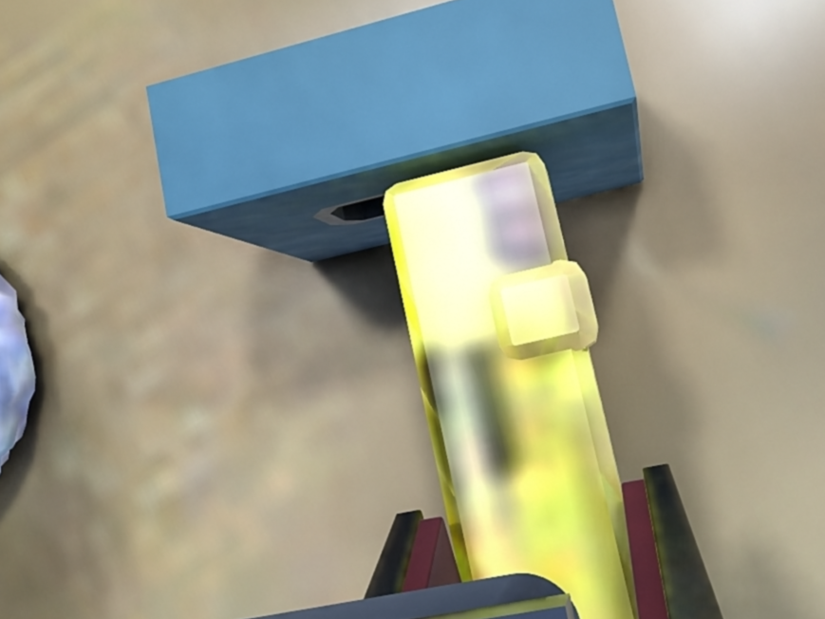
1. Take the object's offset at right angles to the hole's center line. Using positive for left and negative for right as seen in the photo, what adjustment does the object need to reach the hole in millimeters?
+7.9 mm
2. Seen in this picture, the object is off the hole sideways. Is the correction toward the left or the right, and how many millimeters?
Toward the left, 7.9 mm
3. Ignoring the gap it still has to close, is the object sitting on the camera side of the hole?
Yes
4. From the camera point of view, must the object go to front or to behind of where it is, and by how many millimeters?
To behind, 21.0 mm
